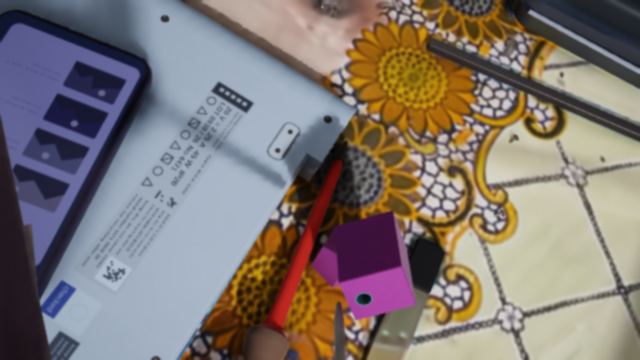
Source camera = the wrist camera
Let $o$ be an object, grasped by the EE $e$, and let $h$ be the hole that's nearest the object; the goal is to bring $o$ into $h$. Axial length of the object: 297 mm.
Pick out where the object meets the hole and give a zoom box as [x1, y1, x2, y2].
[280, 240, 400, 360]
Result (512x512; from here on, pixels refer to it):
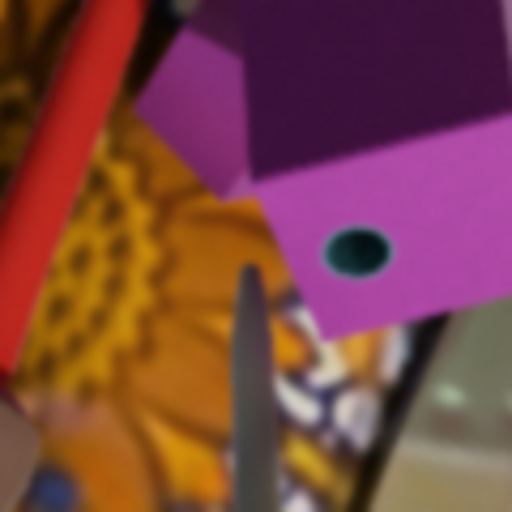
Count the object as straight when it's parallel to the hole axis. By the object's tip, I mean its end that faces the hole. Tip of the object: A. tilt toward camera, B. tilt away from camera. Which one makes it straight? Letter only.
A
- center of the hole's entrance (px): (357, 252)
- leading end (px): (250, 265)
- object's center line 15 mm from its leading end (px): (253, 365)
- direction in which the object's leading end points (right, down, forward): [0.00, -0.42, 0.91]
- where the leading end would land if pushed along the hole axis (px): (249, 258)
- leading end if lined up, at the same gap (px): (358, 260)
